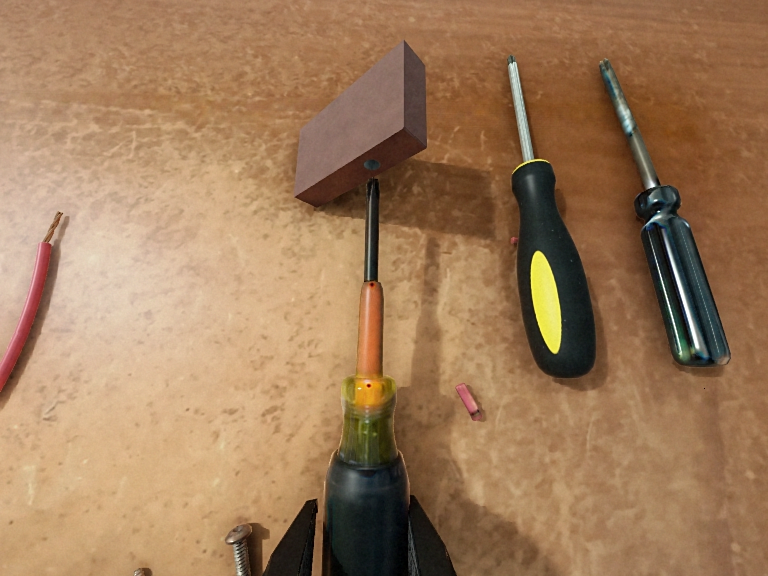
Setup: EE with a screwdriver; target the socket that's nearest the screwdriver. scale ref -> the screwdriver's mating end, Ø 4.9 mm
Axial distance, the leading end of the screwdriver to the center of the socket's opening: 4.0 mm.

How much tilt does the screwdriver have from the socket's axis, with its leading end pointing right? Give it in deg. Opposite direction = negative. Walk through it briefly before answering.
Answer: Leading end at (373, 178)
50 mm back along its center line: (369, 320)
If it were straight, that would be at (369, 318)
The difference has a component of 0.1 px right
At about 3.1 px/mm, that's 0.1 / 3.1 = 0.0 mm
Its rear end leans asin(0.0 / 50) = 0° that way
=> 0
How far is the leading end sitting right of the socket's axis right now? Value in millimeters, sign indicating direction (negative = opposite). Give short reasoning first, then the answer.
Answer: Leading end at (373, 178), socket at (371, 164)
Gap along the axis ≈ 4.0 mm
Pushed straight in, it lands at (373, 168)
Its miss has a component of 1.8 px right
Scale that way ≈ 2.83 px/mm
Offset = 1.8 / 2.83 = 0.6 mm
=> +0.6
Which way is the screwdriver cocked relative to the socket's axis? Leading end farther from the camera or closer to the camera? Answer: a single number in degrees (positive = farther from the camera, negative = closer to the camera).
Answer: -6
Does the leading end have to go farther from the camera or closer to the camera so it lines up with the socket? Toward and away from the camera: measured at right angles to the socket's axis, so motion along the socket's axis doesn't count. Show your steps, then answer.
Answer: Leading end at (373, 178), socket at (371, 164)
Gap along the axis ≈ 4.0 mm
Pushed straight in, it lands at (373, 168)
Its miss has a component of 3.9 px farther from the camera
Scale that way ≈ 1.76 px/mm
Offset = 3.9 / 1.76 = 2.2 mm
=> closer
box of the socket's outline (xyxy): [364, 159, 379, 169]
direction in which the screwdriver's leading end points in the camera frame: [0.02, -0.99, 0.15]
